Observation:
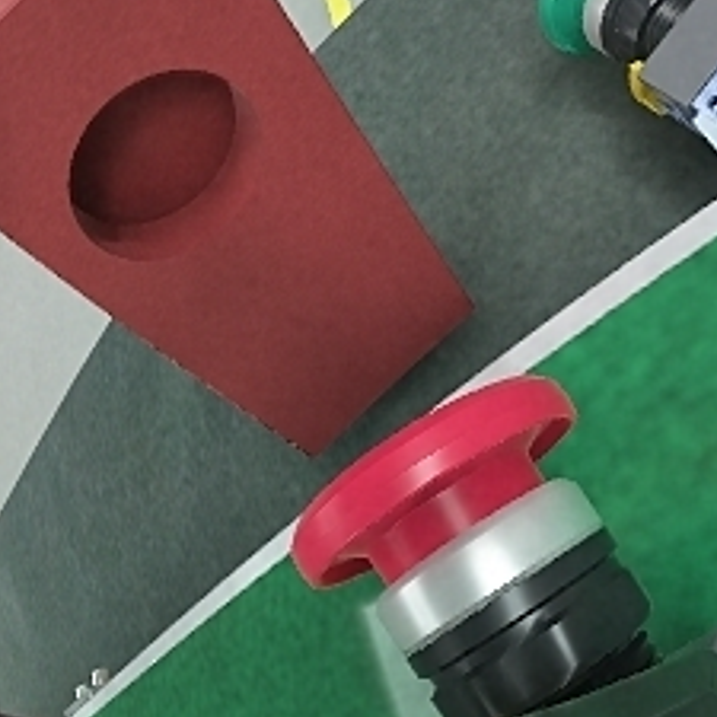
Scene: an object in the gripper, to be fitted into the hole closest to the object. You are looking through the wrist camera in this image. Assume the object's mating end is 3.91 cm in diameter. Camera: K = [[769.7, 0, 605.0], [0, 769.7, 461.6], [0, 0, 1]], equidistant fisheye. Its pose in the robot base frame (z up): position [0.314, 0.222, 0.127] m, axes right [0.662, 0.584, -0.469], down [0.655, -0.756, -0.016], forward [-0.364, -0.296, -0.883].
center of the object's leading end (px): x=412, y=450
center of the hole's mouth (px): x=168, y=169
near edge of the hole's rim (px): x=115, y=94
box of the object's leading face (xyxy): [290, 364, 531, 528]
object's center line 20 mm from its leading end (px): x=501, y=587
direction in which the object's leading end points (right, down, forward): [-0.56, -0.82, 0.07]
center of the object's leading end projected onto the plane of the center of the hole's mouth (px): x=186, y=165

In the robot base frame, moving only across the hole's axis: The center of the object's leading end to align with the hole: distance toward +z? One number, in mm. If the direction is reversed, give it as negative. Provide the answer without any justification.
3.3

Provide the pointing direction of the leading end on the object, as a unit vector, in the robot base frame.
[-0.94, 0.27, 0.22]

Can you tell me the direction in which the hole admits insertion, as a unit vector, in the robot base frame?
[-1.00, 0.00, 0.00]

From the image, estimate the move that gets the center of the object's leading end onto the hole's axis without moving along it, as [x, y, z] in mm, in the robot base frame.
[0.0, -1.9, 3.3]

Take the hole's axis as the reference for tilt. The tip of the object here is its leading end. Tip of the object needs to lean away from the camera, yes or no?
Yes

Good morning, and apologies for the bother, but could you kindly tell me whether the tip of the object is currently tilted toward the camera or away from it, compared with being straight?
Toward
